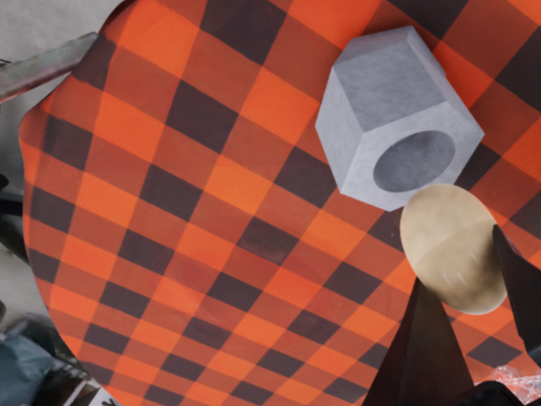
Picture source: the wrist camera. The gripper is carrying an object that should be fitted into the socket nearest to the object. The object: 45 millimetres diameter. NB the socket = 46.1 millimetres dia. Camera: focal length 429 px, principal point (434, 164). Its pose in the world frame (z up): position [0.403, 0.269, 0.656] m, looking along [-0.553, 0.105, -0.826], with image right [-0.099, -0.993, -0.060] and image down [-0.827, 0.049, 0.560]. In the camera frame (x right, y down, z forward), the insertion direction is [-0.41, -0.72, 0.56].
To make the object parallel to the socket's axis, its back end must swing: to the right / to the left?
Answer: left
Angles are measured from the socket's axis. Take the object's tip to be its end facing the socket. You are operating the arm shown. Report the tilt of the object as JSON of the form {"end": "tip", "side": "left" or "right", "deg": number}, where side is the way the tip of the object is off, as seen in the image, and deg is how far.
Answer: {"end": "tip", "side": "left", "deg": 4}
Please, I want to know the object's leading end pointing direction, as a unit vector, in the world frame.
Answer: [0.51, 0.51, -0.69]
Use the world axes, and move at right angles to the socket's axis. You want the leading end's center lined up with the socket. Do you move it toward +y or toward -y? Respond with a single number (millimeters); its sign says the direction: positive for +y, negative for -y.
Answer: -3.7
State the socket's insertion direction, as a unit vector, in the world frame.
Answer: [0.33, 0.43, -0.84]
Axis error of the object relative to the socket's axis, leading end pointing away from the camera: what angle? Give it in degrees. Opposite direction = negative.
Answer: -14
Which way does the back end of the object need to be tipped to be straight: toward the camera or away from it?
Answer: The back end needs to be tipped toward the camera.
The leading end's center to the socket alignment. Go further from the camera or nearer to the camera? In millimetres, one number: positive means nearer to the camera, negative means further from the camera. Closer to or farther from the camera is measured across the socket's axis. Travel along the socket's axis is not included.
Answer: 0.4
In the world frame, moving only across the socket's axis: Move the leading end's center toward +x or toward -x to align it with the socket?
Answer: +x
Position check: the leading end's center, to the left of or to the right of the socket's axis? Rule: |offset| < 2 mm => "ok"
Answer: left
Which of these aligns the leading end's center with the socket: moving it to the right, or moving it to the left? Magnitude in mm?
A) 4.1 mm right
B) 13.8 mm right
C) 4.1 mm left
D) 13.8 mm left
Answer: A
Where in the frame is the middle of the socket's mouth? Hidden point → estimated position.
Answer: (415, 163)
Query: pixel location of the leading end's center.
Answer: (420, 191)
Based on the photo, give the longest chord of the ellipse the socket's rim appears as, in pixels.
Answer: 89 px
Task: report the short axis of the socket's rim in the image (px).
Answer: 51 px
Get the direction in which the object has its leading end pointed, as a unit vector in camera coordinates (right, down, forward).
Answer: [-0.51, -0.79, 0.34]
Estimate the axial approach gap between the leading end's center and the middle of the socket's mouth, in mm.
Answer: 16.2 mm
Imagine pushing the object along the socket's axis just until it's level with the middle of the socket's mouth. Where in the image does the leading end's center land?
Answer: (408, 167)
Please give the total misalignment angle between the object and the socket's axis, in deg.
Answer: 14 degrees
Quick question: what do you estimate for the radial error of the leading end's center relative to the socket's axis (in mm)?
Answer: 4.2 mm
